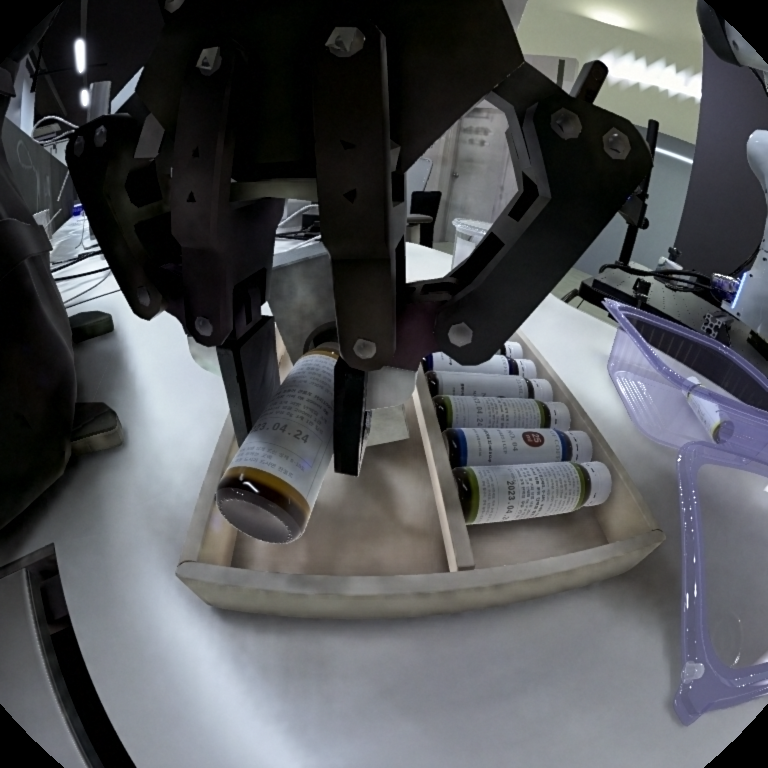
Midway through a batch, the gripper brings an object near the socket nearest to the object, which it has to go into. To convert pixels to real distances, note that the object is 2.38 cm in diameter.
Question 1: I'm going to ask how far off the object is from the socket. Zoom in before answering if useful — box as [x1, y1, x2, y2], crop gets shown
[120, 230, 480, 590]
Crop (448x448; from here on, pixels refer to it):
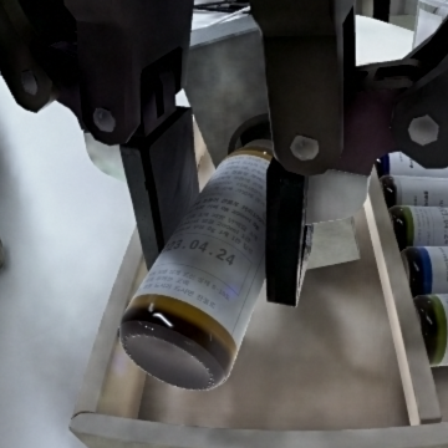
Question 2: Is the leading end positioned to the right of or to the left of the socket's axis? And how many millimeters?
2.1 mm left
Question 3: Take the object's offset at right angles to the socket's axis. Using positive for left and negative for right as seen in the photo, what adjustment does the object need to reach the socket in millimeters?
-2.1 mm
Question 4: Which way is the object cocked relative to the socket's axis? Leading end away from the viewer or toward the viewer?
toward
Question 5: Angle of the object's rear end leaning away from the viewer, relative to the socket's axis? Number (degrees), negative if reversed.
3
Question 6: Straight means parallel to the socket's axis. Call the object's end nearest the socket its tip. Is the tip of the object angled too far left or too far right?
Too far right
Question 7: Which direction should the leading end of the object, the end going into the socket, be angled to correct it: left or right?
left
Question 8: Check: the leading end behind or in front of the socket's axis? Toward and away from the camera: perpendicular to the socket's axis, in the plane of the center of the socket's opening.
behind
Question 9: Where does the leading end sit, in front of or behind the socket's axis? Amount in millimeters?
2.3 mm behind
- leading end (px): (266, 165)
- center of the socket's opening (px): (274, 155)
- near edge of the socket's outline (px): (278, 119)
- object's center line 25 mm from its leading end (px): (239, 215)
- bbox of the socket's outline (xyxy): [234, 119, 315, 189]
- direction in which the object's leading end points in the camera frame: [0.17, -0.57, 0.80]
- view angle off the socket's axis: 30°
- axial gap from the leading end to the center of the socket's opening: 2.1 mm
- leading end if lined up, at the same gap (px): (274, 159)
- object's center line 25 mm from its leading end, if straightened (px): (260, 215)
